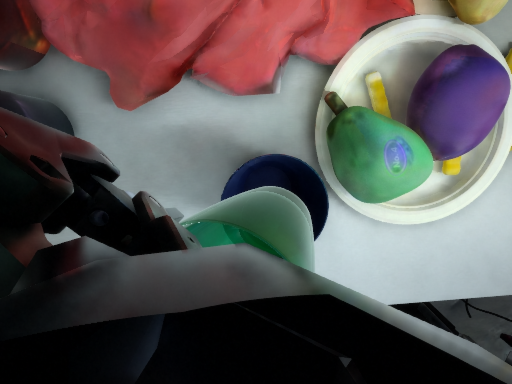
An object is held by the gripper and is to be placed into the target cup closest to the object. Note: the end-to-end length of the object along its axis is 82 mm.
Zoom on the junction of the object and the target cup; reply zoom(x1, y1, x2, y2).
zoom(100, 80, 340, 320)
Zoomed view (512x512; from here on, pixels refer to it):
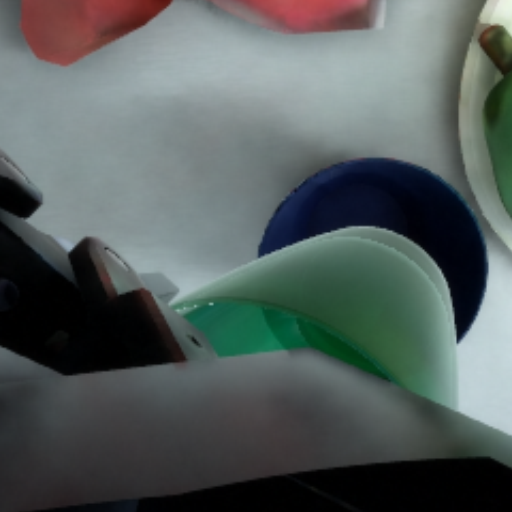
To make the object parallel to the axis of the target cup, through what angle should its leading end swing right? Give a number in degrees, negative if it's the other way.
-22
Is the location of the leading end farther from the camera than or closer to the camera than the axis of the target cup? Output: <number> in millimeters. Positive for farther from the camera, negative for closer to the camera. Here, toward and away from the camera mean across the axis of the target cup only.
3
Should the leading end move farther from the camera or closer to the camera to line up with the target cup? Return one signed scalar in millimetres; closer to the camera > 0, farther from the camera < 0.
3
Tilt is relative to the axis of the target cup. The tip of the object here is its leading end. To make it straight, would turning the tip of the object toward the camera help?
No
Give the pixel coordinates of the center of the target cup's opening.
(373, 274)
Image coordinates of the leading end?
(370, 301)
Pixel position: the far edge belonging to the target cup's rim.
(406, 374)
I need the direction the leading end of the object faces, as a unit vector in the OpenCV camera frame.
[0.31, -0.36, 0.88]
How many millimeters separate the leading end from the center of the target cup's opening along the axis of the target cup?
Hard to tell from this far: roughly 3 to 26 mm. A closer look would help.
